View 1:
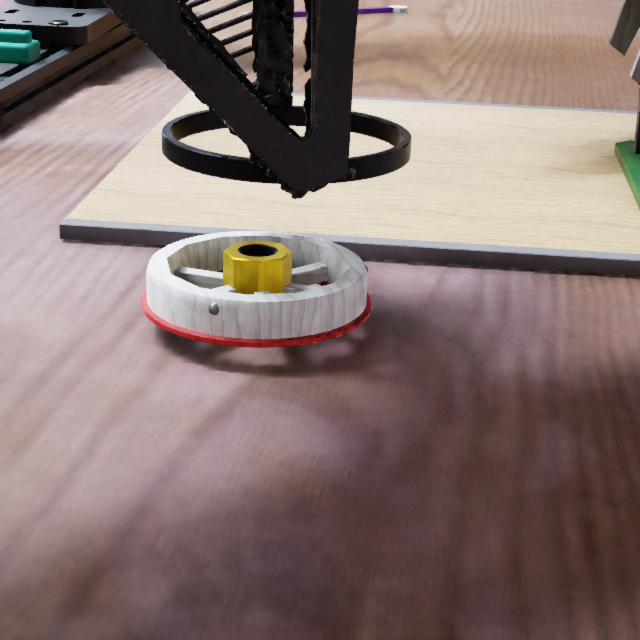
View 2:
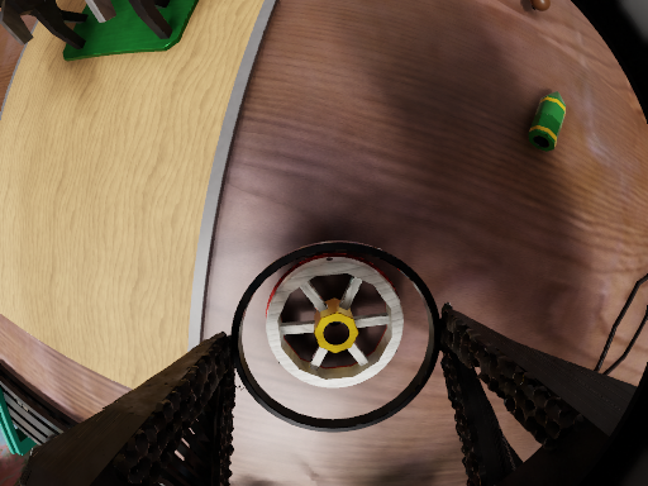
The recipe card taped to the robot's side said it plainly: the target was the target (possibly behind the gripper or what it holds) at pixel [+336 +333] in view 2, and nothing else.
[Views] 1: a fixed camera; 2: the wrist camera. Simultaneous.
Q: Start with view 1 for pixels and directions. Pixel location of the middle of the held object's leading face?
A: x=286, y=151

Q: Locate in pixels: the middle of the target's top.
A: x=257, y=250

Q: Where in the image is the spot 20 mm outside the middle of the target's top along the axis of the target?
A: x=258, y=185

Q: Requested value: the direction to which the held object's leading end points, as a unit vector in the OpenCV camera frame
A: [-0.03, 0.93, 0.36]

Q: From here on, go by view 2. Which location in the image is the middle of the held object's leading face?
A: x=337, y=344

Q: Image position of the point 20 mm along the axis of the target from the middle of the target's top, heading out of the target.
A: x=339, y=352

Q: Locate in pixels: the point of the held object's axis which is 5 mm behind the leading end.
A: x=338, y=350

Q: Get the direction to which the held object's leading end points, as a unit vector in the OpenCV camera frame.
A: [-0.02, -0.08, 1.00]

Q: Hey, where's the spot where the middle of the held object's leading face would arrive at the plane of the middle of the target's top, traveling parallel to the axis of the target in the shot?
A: x=332, y=316

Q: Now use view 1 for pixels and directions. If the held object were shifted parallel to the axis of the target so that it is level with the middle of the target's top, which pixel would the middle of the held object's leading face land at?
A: x=284, y=248

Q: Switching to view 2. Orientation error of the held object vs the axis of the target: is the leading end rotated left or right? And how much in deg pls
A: 0°

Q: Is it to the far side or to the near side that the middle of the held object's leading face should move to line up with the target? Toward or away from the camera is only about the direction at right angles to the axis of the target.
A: Far side

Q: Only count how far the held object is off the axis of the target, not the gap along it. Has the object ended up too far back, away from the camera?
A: No
